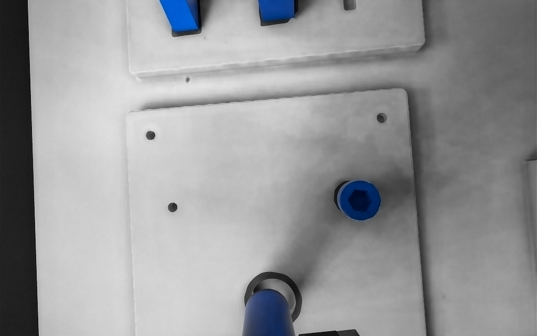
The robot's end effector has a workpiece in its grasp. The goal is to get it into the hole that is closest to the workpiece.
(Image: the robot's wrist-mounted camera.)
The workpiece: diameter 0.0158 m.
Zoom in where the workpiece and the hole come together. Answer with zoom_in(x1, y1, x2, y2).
zoom_in(220, 236, 320, 336)
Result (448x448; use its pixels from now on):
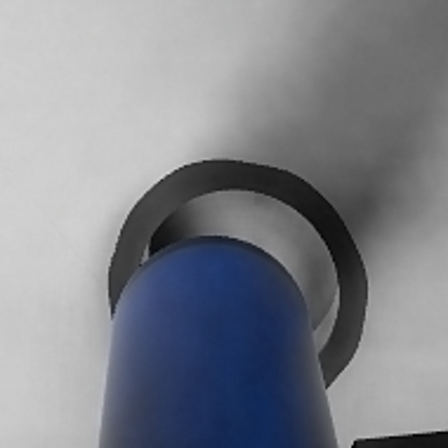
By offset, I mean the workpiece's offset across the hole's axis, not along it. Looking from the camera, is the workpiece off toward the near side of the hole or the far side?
Far side
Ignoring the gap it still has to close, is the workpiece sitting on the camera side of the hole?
No
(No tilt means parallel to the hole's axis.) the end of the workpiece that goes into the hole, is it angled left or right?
left
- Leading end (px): (211,333)
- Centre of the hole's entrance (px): (237,292)
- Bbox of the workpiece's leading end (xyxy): [111, 233, 310, 434]
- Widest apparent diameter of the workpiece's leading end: 202 px
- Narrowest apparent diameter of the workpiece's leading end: 197 px
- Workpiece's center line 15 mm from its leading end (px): (215,423)
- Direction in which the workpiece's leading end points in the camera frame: [-0.03, 0.03, 1.00]
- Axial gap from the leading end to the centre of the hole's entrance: 7.4 mm
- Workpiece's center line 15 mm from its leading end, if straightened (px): (189,423)
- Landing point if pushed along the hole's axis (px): (219,297)
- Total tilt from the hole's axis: 7°
